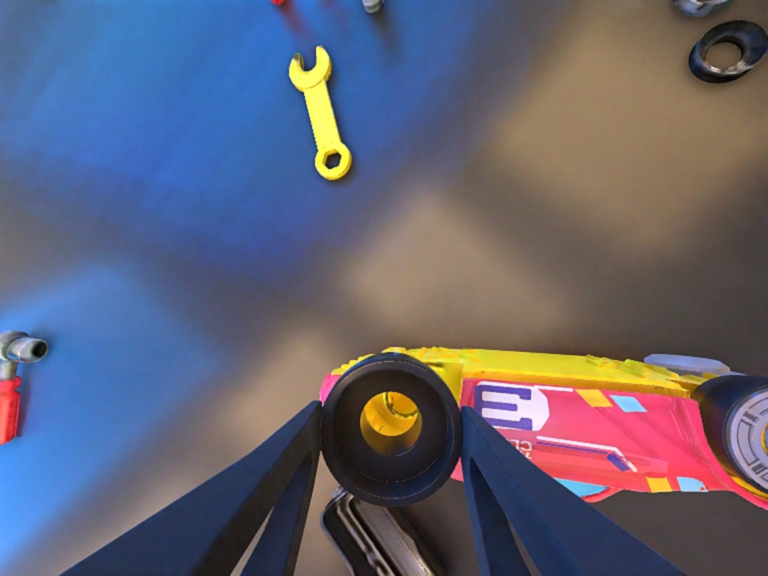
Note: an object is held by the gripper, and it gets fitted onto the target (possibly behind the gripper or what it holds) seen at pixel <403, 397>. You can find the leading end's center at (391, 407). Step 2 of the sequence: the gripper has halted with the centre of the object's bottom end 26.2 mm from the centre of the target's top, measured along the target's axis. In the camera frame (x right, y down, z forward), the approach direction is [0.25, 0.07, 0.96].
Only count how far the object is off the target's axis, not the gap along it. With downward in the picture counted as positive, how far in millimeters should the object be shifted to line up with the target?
+3 mm
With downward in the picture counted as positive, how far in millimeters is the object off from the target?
-3 mm
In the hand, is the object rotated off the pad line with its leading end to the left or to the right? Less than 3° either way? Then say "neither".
neither
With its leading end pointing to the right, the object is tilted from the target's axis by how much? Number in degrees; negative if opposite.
-13
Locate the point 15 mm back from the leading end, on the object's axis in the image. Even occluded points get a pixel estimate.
(390, 423)
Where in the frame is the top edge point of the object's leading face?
(390, 351)
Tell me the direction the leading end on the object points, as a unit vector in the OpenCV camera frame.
[0.03, 0.06, 1.00]
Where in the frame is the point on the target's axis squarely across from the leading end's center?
(390, 416)
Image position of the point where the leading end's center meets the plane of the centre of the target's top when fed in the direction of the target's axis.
(403, 390)
